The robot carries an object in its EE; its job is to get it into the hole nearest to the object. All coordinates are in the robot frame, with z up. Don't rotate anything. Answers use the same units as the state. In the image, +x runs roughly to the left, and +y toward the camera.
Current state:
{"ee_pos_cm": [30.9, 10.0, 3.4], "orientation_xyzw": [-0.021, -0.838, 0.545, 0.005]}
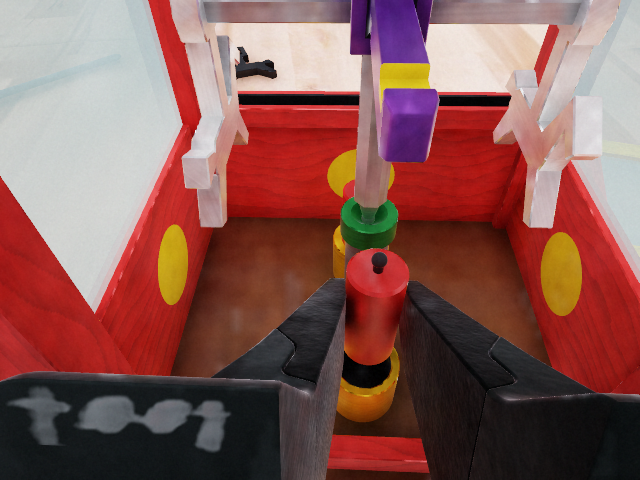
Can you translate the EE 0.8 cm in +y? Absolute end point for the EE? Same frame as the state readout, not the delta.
[30.9, 10.8, 3.4]
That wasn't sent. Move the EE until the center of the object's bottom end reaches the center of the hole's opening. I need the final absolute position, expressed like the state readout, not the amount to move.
[31.0, 10.3, 2.8]
